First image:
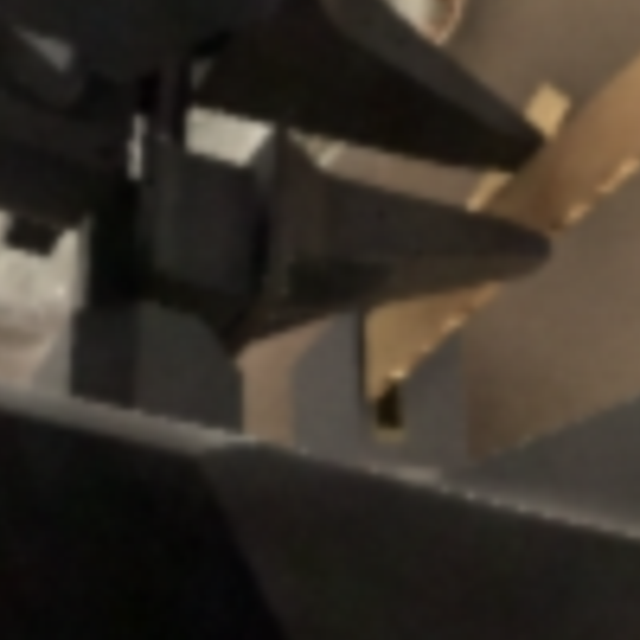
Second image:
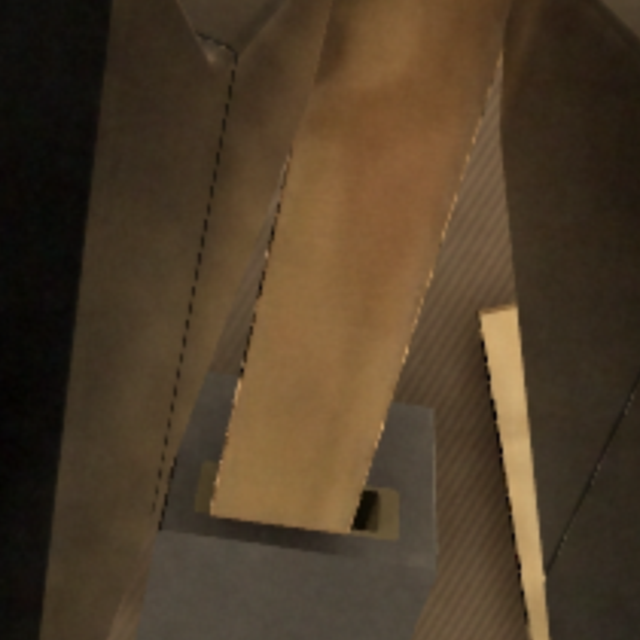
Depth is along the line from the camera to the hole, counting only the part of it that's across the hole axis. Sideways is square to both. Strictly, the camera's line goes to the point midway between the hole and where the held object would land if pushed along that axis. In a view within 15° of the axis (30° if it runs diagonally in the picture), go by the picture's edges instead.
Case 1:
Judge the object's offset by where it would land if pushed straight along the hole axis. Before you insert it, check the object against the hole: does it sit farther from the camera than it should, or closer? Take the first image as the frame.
Closer
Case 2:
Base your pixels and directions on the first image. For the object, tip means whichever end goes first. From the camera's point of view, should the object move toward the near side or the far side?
Toward the far side.
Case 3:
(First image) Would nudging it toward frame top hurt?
Yes
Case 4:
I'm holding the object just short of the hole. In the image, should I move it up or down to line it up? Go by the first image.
down
